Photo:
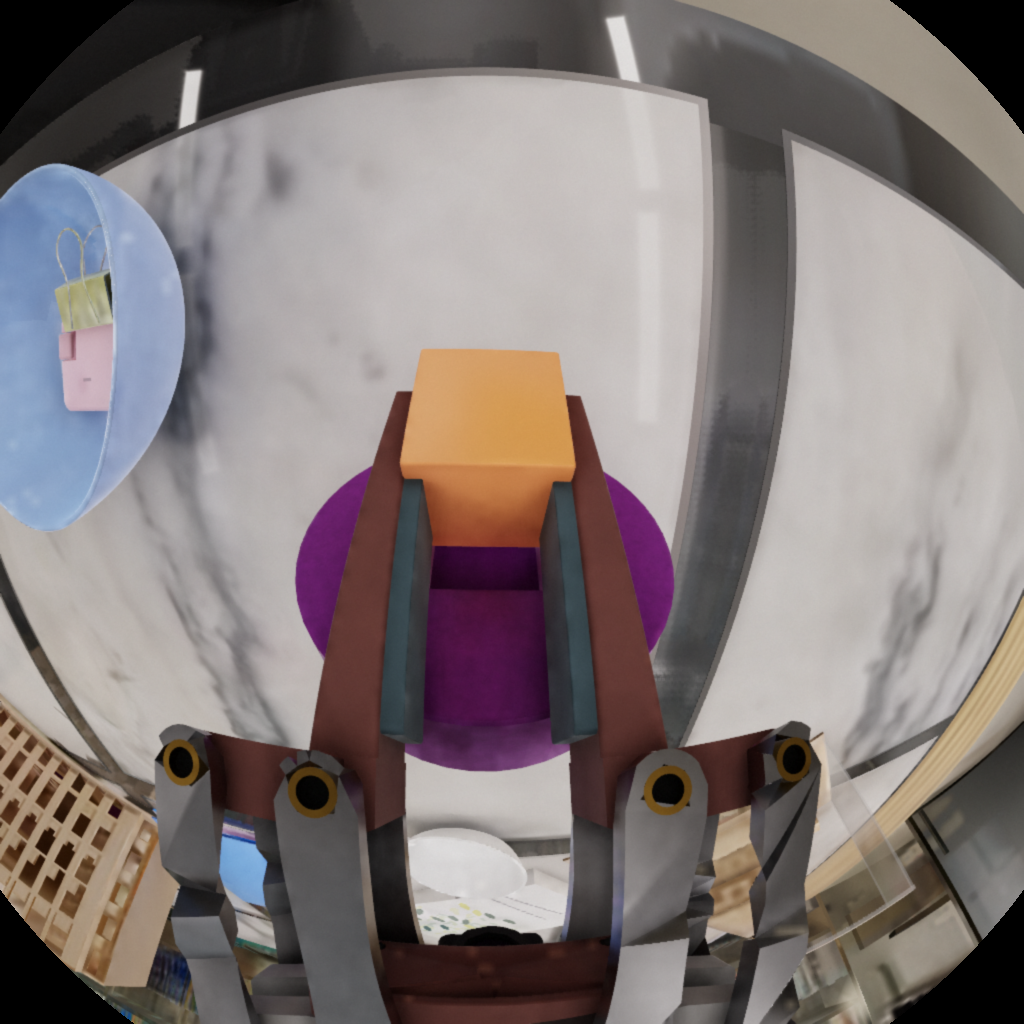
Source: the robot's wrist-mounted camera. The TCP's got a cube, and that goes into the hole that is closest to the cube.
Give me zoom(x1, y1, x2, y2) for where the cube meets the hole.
zoom(290, 340, 630, 680)
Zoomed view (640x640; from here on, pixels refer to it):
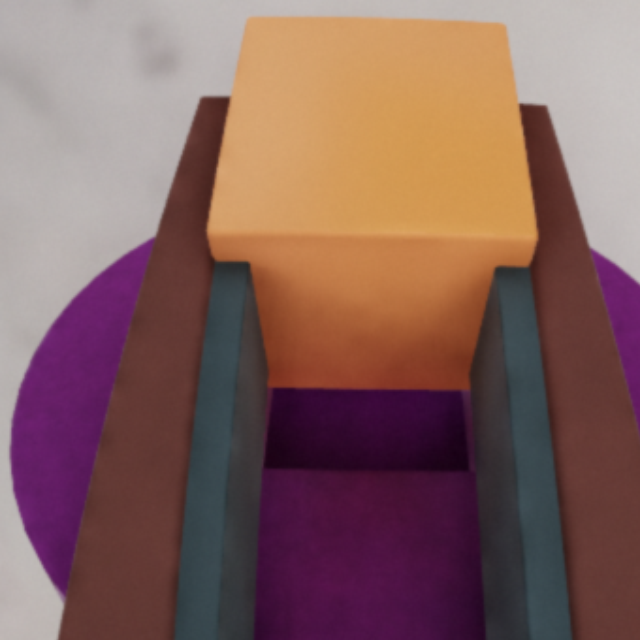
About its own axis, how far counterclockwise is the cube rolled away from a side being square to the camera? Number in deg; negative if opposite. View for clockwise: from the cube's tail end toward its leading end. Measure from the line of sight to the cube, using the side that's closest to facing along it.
0.6
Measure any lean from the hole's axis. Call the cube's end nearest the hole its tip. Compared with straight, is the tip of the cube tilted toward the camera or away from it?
The tip is tilted 16.3° away from the camera.
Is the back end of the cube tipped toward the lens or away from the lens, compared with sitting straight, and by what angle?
Toward the lens, 16.3°
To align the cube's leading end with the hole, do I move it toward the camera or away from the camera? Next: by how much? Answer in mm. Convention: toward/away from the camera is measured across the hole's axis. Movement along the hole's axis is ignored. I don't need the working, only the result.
0.1 mm toward
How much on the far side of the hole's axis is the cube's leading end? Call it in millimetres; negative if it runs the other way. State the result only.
0.1
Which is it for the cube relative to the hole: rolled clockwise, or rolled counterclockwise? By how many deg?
0.4° counterclockwise
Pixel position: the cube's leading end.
(369, 279)
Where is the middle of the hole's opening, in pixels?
(367, 375)
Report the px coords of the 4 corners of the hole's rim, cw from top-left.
(267, 296), (470, 300), (490, 471), (240, 467)
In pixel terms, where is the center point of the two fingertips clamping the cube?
(371, 185)
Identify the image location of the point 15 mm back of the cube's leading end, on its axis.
(371, 195)
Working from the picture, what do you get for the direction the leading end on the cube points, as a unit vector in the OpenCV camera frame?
[-0.06, 0.54, 0.84]
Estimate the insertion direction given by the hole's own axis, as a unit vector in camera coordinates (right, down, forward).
[-0.05, 0.75, 0.66]
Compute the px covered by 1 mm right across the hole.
7.6
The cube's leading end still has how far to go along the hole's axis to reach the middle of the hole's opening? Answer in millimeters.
15.9 mm
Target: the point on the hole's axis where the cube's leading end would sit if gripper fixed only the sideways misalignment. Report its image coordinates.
(368, 280)
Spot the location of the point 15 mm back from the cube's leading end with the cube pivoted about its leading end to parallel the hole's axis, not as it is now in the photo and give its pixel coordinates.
(371, 170)
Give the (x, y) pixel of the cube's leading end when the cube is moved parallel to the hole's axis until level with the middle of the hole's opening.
(367, 375)
